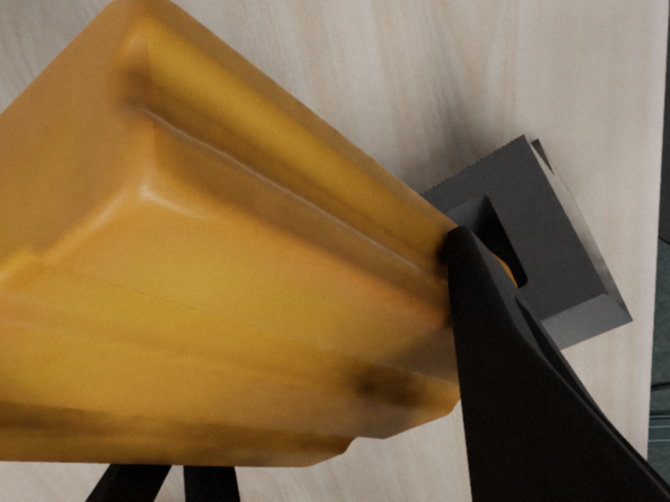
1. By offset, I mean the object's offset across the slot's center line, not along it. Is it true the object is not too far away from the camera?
Yes
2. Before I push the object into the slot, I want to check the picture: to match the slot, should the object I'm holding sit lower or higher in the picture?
higher
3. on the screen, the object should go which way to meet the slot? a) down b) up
b
